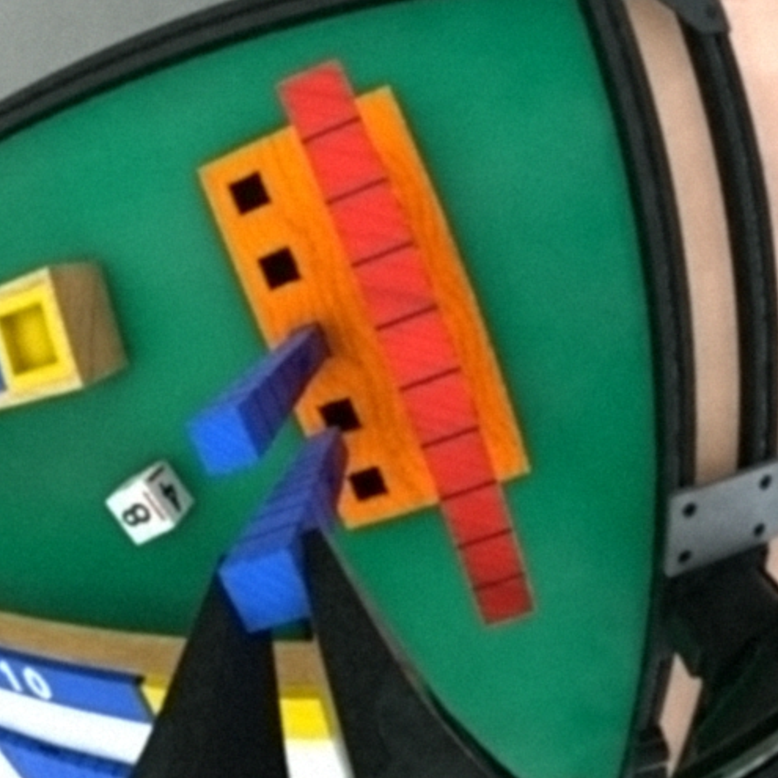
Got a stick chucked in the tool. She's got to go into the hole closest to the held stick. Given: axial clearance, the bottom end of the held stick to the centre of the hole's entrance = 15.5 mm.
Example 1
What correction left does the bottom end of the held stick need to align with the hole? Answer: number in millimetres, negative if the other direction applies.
0
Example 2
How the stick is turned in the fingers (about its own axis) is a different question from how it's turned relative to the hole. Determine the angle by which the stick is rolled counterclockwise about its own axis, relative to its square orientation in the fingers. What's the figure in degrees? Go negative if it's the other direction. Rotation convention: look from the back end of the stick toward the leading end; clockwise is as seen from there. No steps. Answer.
1
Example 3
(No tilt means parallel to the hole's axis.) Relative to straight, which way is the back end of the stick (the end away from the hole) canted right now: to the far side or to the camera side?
Camera side
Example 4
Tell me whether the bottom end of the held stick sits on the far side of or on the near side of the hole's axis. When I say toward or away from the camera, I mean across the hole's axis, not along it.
Far side
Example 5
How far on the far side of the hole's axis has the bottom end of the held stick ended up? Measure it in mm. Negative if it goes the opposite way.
8
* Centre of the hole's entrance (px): (339, 417)
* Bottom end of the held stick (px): (328, 445)
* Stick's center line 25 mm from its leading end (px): (323, 457)
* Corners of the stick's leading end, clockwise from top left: (307, 435), (337, 424), (350, 454), (319, 465)
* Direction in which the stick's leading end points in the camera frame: [0.09, 0.02, 1.00]
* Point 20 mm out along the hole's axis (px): (333, 433)
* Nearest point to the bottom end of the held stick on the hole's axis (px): (335, 429)
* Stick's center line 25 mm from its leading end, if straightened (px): (319, 469)
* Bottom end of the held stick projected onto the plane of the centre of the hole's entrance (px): (333, 432)
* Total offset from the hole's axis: 8 mm
